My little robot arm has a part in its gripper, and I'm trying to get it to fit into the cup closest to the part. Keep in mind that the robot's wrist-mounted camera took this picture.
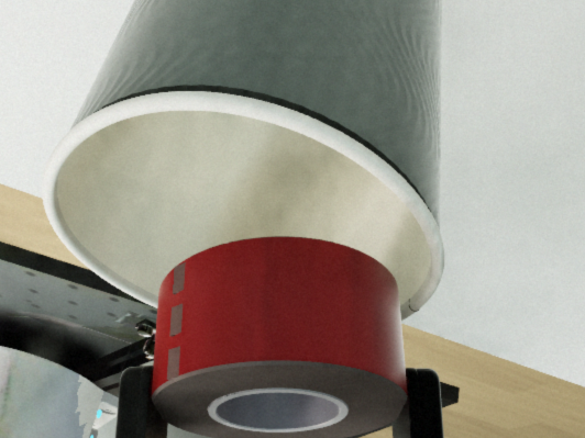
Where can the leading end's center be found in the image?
(276, 304)

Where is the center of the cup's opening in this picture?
(238, 255)

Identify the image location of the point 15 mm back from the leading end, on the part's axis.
(276, 366)

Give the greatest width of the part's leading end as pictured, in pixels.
239

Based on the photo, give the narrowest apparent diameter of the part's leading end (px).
116

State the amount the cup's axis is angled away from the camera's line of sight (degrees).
60

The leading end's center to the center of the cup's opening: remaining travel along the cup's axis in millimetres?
8.8 mm

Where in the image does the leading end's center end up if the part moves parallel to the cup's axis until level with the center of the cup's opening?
(283, 270)

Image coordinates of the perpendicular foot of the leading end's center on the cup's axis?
(230, 289)

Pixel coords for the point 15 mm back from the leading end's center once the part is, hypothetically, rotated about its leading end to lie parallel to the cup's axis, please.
(263, 365)

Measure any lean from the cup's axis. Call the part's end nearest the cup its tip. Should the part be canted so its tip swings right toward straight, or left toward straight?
Right

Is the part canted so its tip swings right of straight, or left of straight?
Left

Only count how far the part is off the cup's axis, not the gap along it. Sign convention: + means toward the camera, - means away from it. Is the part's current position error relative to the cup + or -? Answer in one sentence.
The error is -.

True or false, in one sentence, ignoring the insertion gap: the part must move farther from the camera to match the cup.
False, it must not move farther from the camera.

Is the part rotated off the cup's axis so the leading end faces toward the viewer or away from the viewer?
away

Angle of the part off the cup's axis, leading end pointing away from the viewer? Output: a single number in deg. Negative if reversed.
+3
